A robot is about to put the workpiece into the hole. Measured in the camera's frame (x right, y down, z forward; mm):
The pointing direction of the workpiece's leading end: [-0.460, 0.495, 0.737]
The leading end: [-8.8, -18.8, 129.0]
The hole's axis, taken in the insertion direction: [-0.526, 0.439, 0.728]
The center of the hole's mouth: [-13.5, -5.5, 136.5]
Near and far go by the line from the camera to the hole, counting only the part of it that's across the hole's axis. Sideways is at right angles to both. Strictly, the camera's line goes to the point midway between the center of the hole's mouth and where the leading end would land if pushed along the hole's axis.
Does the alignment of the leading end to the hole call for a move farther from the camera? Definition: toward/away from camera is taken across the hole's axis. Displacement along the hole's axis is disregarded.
No

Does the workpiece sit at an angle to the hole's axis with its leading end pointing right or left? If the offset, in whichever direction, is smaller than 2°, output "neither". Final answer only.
Right

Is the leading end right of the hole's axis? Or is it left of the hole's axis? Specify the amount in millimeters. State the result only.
Left, 6.4 mm
